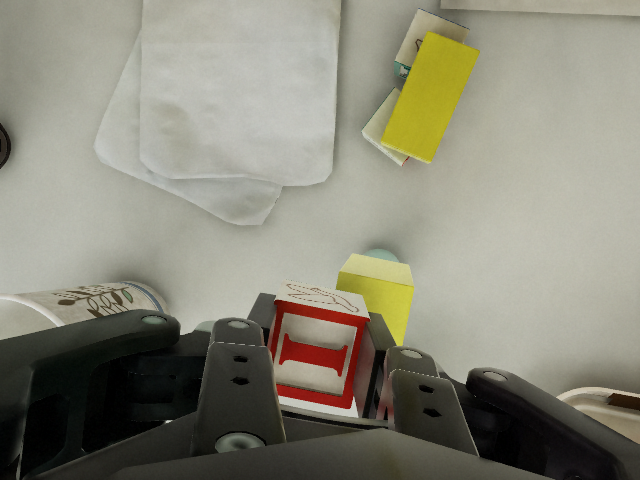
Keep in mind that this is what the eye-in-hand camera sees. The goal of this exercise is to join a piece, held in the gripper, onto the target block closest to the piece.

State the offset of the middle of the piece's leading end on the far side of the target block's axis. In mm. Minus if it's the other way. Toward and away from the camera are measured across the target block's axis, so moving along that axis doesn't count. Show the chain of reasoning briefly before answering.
Leading end at [314, 325], target block at [369, 315]
Gap along the axis ≈ 11.3 mm
Pushed straight on, it lands at [319, 318]
Its miss has a component of 20.0 px to the far side
Scale that way ≈ 2.53 px/mm
Offset = 20.0 / 2.53 = 7.9 mm
Final answer: +7.9

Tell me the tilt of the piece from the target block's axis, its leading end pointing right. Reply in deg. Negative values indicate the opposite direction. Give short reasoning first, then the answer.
Leading end at [314, 325]
20 mm back along its center line: [313, 344]
If it were straight, that would be at [305, 342]
The difference has a component of 8.5 px right
At about 3.08 px/mm, that's 8.5 / 3.08 = 2.8 mm
Its tail end leans asin(2.8 / 20) = 8° that way, so its leading end points left
Final answer: -8

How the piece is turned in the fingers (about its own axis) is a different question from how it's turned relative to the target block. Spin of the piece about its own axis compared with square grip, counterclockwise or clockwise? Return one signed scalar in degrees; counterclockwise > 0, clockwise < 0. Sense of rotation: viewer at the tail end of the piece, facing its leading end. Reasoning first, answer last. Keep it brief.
Across its leading end, its midline runs from [274, 317] to [354, 333]
Square in the fingers, that would run from [274, 318] to [354, 332]
So it's rolled about 1° clockwise
Final answer: -1

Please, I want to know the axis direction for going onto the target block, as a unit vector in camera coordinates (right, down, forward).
[0.14, -0.09, 0.99]

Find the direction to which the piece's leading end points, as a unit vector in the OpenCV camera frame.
[0.01, -0.13, 0.99]
